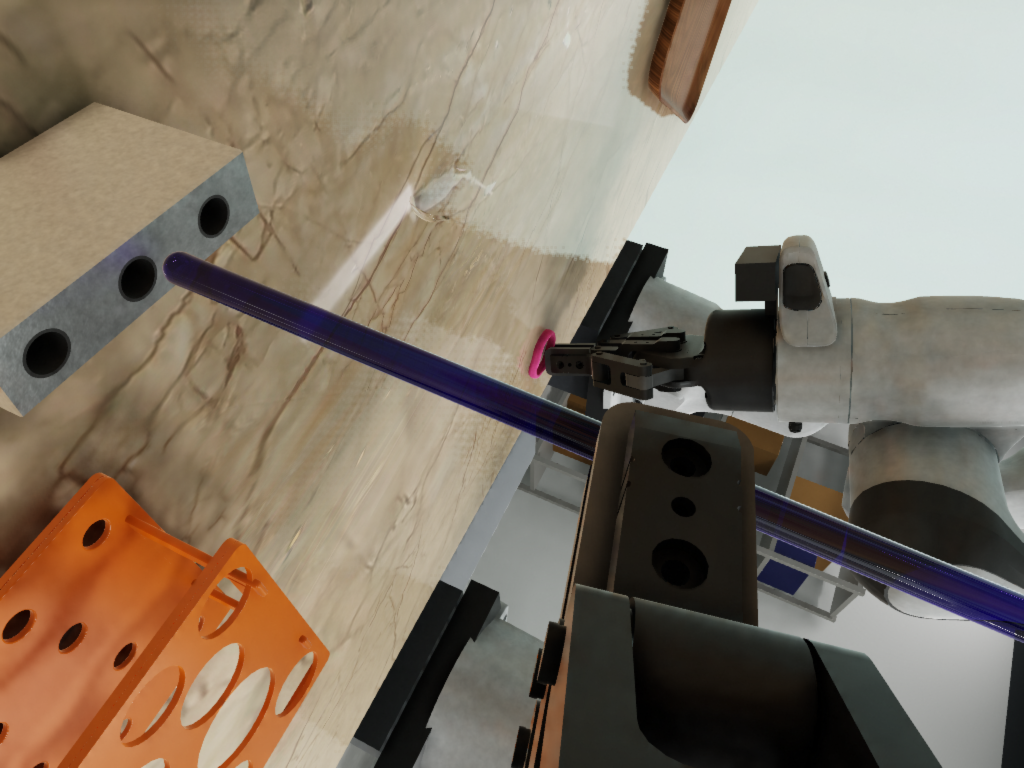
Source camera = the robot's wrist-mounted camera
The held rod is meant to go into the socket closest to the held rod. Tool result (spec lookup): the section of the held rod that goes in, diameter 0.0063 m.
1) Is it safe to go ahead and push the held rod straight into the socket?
No. Move the held rod 5 mm toward the bottom of the picture and 3 mm to the near side. Then push it straight in.

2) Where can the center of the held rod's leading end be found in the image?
(168, 263)

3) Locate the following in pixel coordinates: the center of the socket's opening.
(138, 278)

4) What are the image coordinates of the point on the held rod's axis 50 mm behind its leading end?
(398, 358)

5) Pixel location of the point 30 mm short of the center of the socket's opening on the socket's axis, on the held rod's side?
(272, 332)

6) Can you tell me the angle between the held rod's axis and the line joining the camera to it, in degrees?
50°

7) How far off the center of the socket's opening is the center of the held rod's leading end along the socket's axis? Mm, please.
2 mm

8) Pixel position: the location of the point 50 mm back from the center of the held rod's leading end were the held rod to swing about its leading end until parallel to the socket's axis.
(399, 353)

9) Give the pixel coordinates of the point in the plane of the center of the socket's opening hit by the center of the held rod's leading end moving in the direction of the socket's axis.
(158, 259)
